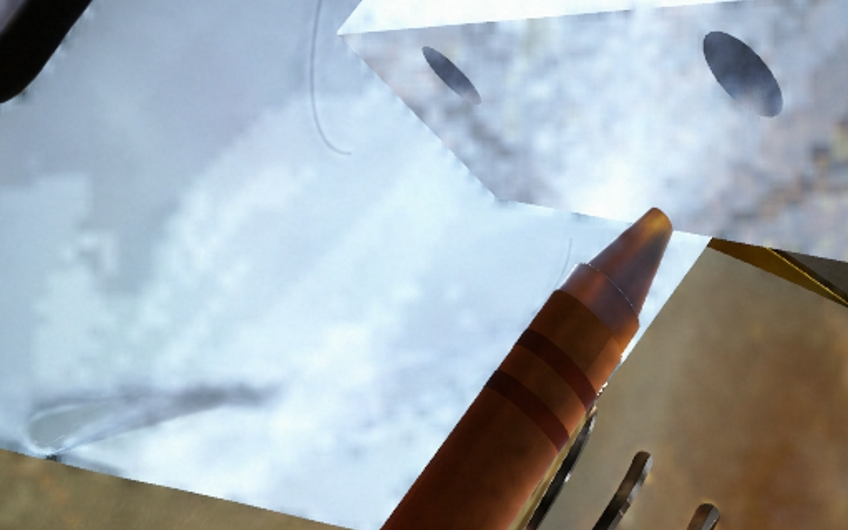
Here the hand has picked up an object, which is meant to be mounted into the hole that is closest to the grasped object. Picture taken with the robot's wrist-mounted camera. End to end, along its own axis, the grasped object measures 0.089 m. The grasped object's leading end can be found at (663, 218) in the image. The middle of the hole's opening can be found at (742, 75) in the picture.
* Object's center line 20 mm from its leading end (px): (558, 369)
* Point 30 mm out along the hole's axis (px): (610, 295)
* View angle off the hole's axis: 57°
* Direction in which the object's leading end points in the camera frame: [0.58, -0.73, 0.36]
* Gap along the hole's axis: 19.7 mm
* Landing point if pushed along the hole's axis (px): (747, 78)
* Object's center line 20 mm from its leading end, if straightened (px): (566, 379)
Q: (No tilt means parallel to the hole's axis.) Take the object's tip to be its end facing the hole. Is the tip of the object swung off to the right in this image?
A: Yes.
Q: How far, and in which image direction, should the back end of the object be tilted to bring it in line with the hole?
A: 3° to the right
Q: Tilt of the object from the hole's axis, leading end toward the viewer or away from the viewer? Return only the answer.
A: Away
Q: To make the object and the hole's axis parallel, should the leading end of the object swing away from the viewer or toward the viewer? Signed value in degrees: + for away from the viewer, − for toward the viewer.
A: -5
